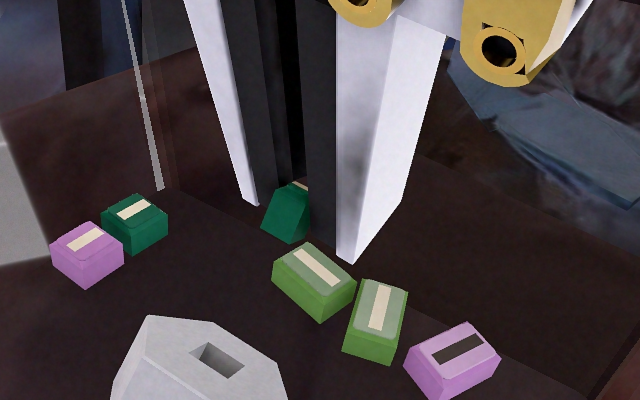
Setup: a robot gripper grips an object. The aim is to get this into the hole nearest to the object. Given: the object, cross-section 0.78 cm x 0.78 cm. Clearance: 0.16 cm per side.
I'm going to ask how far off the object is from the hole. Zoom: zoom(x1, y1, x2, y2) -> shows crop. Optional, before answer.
zoom(40, 60, 380, 400)
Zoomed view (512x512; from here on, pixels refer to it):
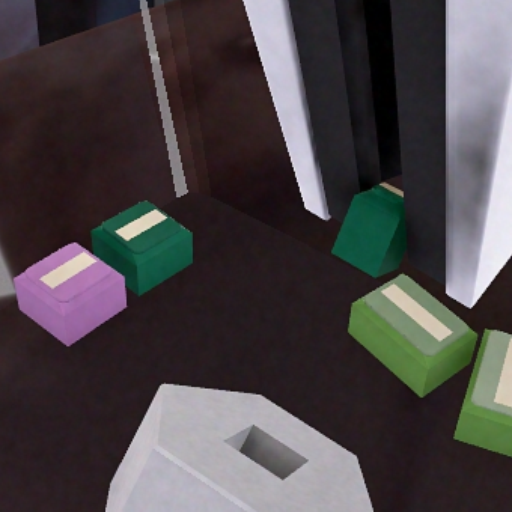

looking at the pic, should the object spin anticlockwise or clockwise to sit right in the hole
anticlockwise

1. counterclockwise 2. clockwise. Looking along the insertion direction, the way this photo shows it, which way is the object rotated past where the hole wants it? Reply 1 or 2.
2

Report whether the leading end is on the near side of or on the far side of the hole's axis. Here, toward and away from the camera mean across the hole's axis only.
Near side

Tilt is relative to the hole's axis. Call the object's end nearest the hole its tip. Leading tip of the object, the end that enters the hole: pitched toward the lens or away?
Away

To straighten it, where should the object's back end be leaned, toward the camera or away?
It should be leaned away from the camera.
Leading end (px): x=365, y=260
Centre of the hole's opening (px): x=267, y=451
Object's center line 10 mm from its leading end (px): x=389, y=201
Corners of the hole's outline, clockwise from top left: x=223, y=441, x=253, y=424, x=309, y=460, x=282, y=480
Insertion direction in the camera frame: [-0.47, 0.88, 0.12]
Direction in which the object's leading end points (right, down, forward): [-0.38, 0.89, 0.27]
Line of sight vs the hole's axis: 66.1 deg
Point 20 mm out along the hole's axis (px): x=325, y=340
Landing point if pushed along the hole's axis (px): x=263, y=454
